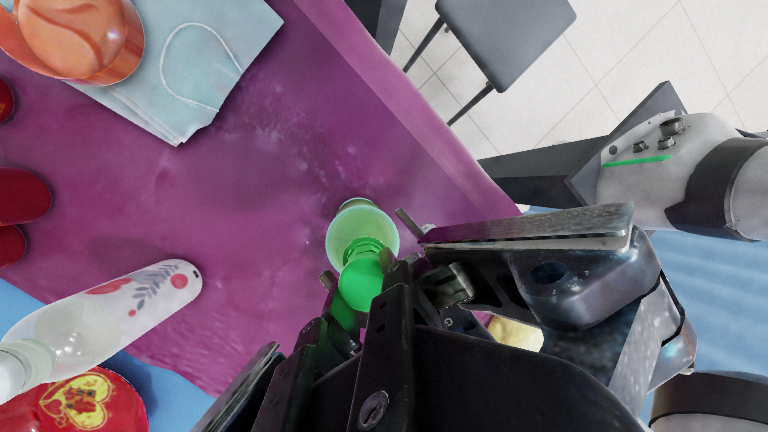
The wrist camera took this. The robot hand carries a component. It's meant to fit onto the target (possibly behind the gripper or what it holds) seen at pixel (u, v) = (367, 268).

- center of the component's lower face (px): [368, 276]
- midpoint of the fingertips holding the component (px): [369, 277]
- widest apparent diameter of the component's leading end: 50 px
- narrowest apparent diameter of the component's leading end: 49 px
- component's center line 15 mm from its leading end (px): [365, 285]
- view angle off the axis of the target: 21 degrees
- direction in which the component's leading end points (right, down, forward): [0.03, -0.05, 1.00]
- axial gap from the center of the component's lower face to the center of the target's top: 0.52 cm
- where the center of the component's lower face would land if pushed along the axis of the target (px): [367, 273]
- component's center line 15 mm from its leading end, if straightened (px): [370, 287]
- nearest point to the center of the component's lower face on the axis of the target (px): [368, 272]

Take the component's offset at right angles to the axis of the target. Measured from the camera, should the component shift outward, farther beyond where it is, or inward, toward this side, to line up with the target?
Inward

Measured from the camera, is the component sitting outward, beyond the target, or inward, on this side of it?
Outward

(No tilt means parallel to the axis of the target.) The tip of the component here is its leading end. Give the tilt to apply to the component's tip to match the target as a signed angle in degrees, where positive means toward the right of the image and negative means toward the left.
-8°

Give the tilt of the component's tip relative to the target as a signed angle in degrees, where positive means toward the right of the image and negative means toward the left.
+8°

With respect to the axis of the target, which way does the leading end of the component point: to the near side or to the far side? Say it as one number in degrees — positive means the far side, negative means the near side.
7
